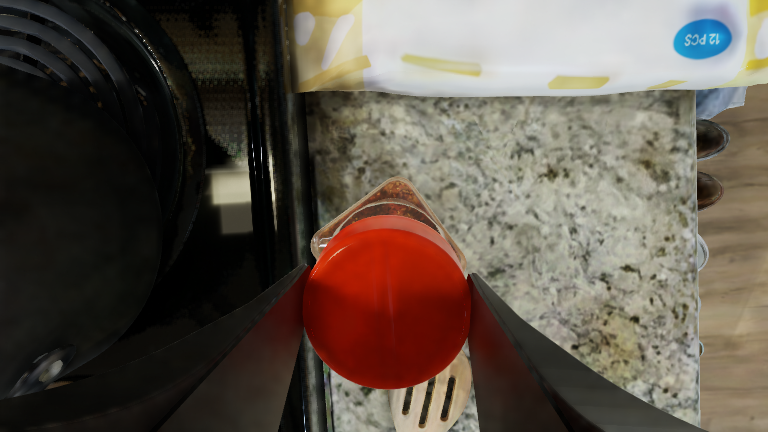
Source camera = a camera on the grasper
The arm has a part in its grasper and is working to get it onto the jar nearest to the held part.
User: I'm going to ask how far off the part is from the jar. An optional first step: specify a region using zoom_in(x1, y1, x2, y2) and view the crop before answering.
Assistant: zoom_in(240, 110, 550, 420)
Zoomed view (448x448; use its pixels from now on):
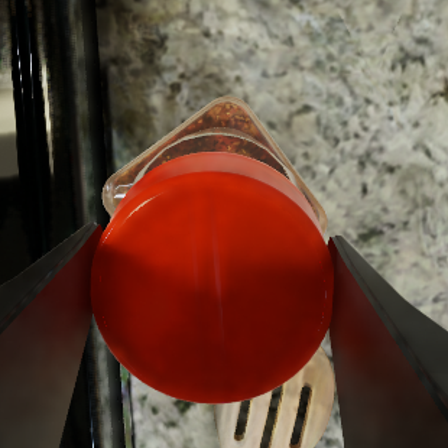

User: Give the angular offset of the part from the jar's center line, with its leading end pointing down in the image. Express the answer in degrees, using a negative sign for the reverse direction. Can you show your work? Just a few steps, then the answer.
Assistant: Leading end at (214, 259)
20 mm back along its center line: (212, 291)
If it were straight, that would be at (213, 280)
The difference has a component of 11.9 px down in the image
At about 4.36 px/mm, that's 11.9 / 4.36 = 2.7 mm
Its rear end leans asin(2.7 / 20) = 8° that way, so its leading end points up in the image
So: -8

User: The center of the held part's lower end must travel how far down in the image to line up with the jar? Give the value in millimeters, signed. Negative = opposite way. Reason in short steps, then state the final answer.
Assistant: Leading end at (214, 259), jar at (215, 230)
Gap along the axis ≈ 4.0 mm
Pushed straight on, it lands at (214, 255)
Its miss has a component of 24.8 px down in the image
Scale that way ≈ 3.71 px/mm
Offset = 24.8 / 3.71 = 6.7 mm
So: -6.7

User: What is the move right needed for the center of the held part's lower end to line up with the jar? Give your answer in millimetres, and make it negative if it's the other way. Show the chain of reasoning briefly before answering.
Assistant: Leading end at (214, 259), jar at (215, 230)
Gap along the axis ≈ 4.0 mm
Pushed straight on, it lands at (214, 255)
Its miss has a component of 1.5 px left
Scale that way ≈ 3.75 px/mm
Offset = 1.5 / 3.75 = 0.4 mm
So: 0.4
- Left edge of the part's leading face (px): (104, 258)
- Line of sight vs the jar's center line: 11°
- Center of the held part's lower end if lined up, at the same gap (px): (215, 233)
